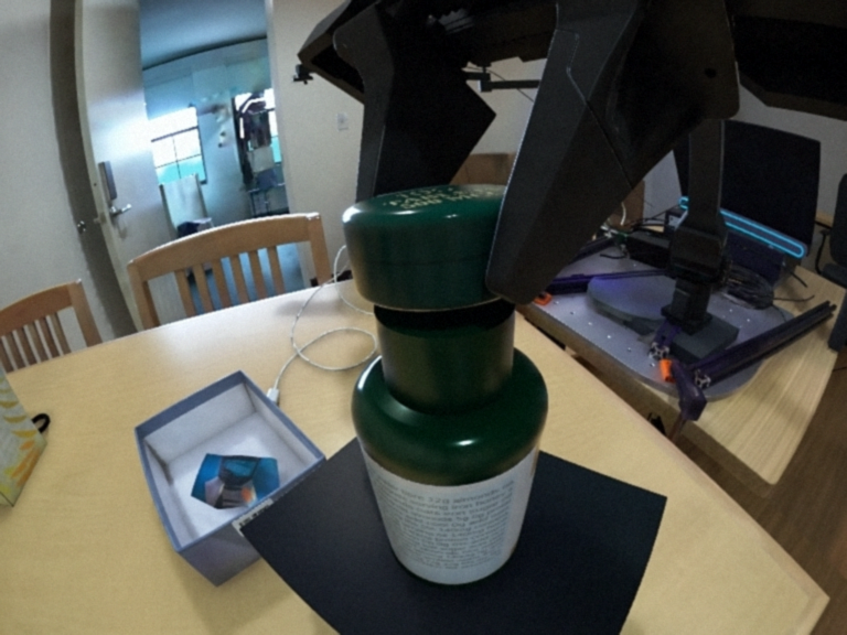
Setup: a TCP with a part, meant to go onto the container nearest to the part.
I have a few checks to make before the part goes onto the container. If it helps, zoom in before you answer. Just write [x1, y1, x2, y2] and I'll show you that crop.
[290, 150, 600, 460]
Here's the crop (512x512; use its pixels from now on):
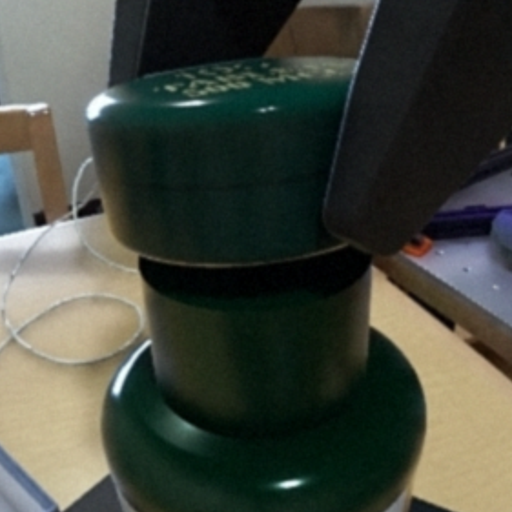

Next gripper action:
Swing the part's back end 2° to the right and 3° toward the viewer, pivoting on its leading end. Shift the part 5 mm toward the viewer. Then slide it straight on.

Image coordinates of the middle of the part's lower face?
(253, 206)

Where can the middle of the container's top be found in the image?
(254, 249)

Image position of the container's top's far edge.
(252, 204)

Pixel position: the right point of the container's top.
(372, 243)

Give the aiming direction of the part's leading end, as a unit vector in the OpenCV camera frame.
[0.12, 0.90, 0.43]

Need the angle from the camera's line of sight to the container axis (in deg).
64

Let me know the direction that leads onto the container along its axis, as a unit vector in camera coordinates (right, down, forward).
[0.07, 0.87, 0.48]

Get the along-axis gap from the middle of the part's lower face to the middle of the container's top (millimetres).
4

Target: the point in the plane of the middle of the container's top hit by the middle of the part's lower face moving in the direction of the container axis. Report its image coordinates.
(254, 233)

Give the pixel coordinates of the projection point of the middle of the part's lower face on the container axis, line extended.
(253, 220)

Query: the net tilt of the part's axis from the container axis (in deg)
4
